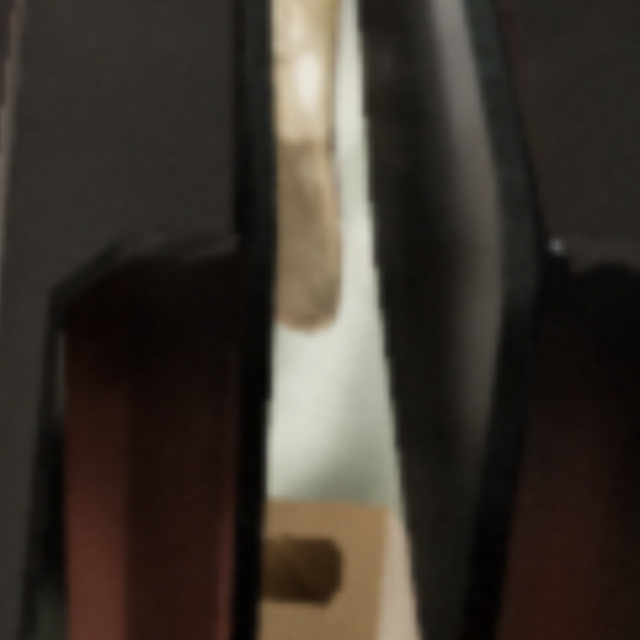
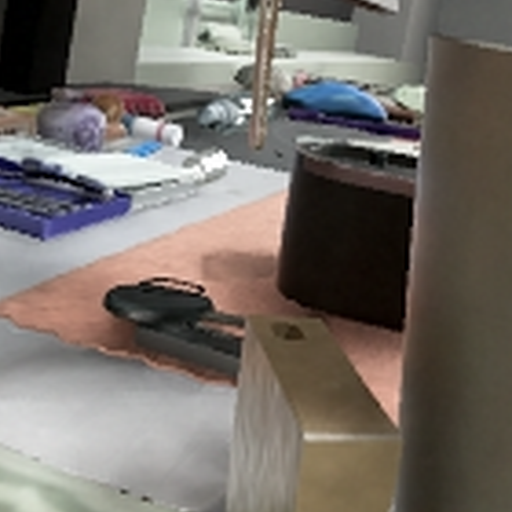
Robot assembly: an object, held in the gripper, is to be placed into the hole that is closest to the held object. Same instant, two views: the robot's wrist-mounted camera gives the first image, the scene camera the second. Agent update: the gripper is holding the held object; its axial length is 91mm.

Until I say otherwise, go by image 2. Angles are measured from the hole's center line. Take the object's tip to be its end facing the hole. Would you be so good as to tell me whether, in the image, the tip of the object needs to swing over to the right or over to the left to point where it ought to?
It needs to swing 5° over to the left.

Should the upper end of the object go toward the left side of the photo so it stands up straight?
No

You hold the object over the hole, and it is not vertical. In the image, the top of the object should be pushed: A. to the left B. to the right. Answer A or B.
B

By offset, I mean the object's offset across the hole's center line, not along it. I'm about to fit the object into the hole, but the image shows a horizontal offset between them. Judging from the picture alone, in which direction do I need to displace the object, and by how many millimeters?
Right, 9.4 mm.

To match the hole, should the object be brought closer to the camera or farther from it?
Closer

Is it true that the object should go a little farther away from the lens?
No

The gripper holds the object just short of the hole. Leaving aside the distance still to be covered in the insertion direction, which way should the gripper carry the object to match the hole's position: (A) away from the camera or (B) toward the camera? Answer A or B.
B

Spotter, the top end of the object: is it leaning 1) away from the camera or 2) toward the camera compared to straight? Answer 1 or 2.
1

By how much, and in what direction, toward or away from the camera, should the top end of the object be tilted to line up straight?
14° toward the camera
